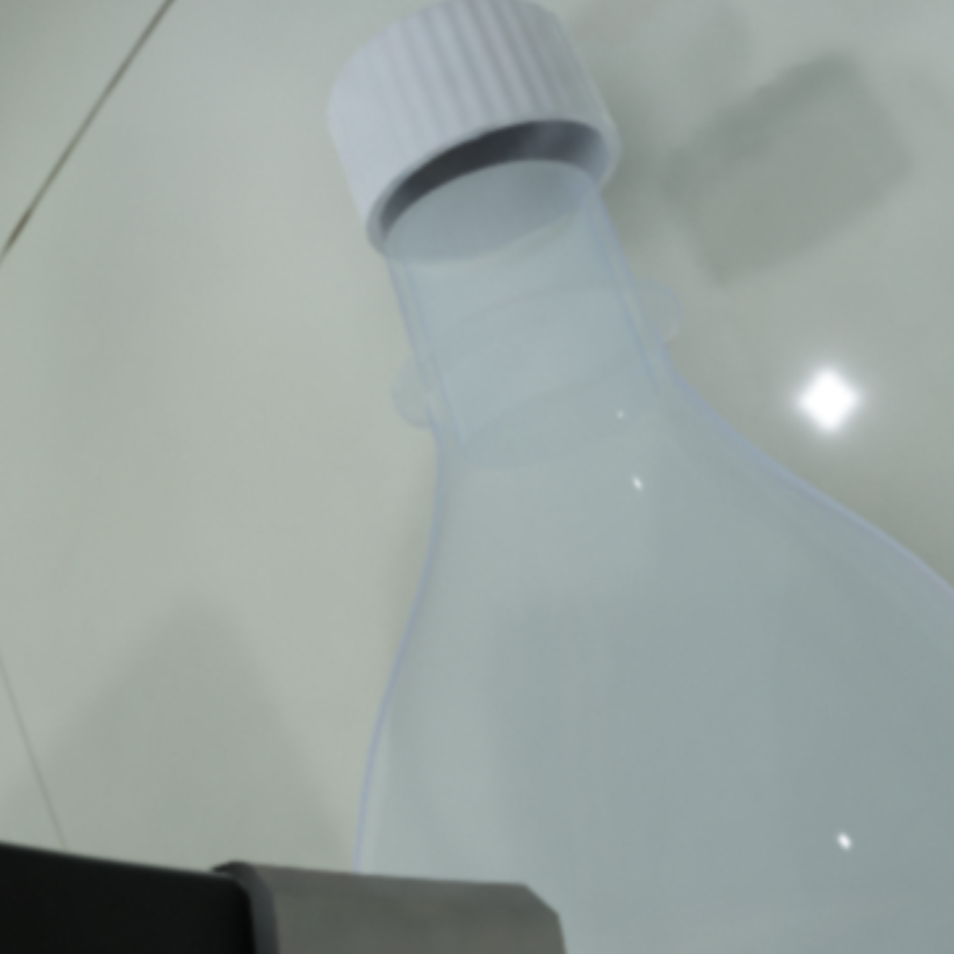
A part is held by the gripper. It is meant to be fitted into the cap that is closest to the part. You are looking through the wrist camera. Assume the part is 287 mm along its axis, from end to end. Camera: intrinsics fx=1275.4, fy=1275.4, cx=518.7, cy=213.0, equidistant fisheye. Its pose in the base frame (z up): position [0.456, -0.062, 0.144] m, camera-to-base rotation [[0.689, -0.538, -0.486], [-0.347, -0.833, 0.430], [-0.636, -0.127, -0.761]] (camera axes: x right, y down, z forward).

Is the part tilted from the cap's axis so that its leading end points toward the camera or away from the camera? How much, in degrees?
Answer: 3.0° away
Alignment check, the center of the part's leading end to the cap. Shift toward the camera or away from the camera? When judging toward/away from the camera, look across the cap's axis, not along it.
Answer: Toward
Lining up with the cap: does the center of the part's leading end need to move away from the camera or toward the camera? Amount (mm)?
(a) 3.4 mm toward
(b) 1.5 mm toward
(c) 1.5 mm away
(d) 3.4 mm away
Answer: a
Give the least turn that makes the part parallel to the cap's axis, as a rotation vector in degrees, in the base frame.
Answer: [4, 0, 0]
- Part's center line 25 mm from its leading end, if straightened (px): [572, 424]
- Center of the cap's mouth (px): [495, 193]
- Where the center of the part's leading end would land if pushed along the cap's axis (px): [486, 211]
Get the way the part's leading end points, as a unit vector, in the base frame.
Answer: [0.01, 1.00, -0.07]
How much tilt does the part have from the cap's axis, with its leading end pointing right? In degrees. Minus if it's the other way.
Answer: 2.4
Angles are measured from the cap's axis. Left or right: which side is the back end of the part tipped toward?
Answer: Left
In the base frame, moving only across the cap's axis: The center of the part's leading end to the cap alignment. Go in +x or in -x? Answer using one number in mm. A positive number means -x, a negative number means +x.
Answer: -3.4
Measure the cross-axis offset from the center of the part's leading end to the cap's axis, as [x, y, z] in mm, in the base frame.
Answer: [3.4, 0.0, 1.8]
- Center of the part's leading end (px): [491, 225]
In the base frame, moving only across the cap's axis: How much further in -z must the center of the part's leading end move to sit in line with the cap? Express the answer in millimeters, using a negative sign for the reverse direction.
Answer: -1.8
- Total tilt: 3.8°
